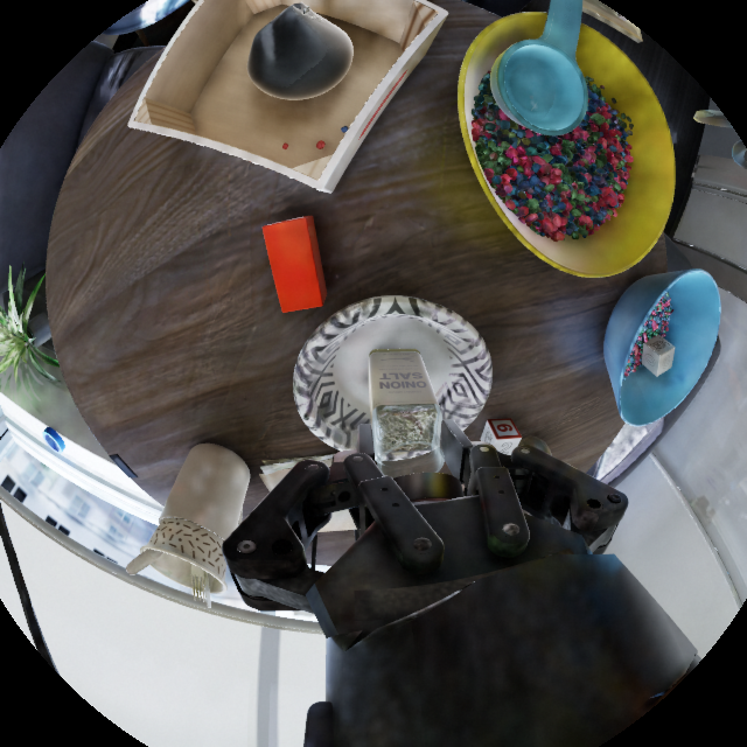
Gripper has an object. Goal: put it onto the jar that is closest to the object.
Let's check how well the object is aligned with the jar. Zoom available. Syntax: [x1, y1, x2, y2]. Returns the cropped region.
[330, 370, 540, 580]
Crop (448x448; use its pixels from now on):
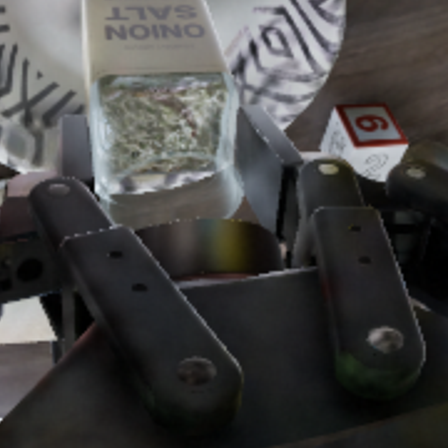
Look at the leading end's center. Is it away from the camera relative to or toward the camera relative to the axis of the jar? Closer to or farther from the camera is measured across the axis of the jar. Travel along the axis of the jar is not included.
Toward
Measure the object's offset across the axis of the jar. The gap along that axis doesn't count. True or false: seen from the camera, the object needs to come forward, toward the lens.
False
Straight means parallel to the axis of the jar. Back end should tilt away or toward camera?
toward
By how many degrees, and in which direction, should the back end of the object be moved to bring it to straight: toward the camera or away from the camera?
9.4°, toward the camera
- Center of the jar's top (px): (173, 201)
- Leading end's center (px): (183, 264)
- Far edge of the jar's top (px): (180, 242)
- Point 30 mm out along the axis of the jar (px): (190, 296)
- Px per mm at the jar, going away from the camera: 2.3
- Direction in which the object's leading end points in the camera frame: [-0.04, -0.67, 0.74]
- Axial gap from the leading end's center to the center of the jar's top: 28 mm
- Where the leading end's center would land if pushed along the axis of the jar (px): (167, 175)
